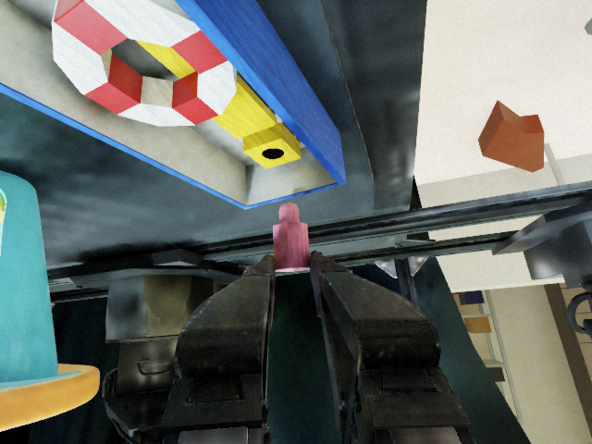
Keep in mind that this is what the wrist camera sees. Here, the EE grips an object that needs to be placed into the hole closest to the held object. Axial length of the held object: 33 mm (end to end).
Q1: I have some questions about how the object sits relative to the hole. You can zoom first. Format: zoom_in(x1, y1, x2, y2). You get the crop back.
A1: zoom_in(220, 120, 380, 280)
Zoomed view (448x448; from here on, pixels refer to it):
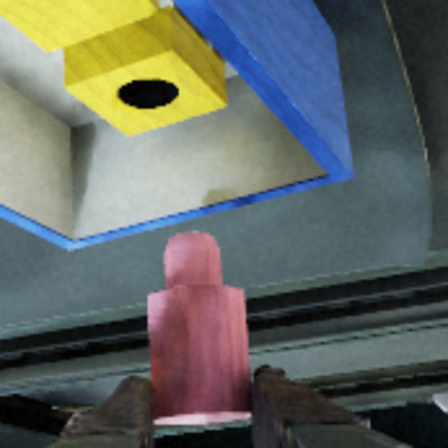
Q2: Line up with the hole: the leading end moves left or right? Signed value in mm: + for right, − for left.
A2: -6.0
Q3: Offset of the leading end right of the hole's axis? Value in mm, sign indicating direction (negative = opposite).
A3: 6.0
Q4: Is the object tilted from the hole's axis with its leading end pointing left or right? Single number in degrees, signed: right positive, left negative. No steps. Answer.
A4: 0
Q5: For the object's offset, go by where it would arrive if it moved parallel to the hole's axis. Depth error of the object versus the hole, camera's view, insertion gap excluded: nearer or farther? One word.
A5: farther
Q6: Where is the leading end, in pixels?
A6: (190, 237)
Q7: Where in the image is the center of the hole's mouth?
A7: (148, 98)
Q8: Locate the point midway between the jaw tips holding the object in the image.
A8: (200, 396)
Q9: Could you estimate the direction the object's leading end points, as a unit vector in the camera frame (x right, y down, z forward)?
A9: [-0.07, -0.97, 0.25]
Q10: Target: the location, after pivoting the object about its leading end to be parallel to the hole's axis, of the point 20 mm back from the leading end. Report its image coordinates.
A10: (198, 343)
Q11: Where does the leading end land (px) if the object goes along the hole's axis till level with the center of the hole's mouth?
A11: (182, 119)
